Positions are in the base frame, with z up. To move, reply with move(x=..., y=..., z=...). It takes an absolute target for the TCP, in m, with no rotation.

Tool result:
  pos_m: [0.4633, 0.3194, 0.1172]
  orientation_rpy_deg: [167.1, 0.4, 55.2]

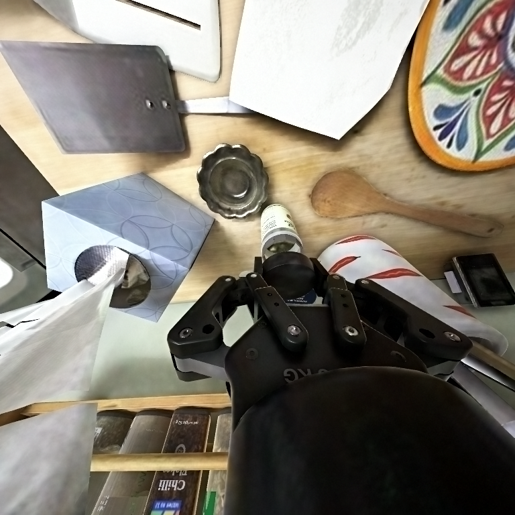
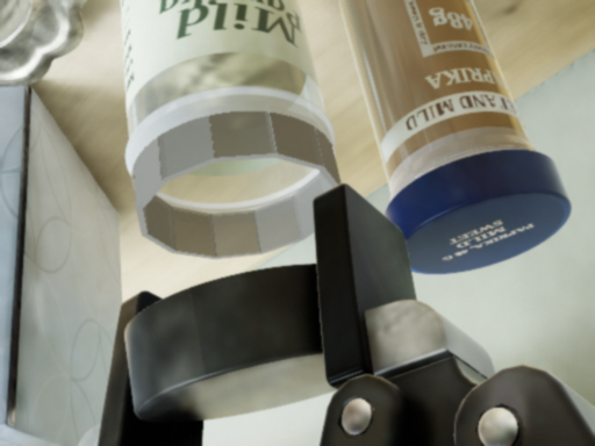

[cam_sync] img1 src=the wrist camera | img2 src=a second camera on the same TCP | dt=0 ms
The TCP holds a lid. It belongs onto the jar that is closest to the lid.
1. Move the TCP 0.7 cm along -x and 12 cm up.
move(x=0.4563, y=0.3194, z=0.2372)
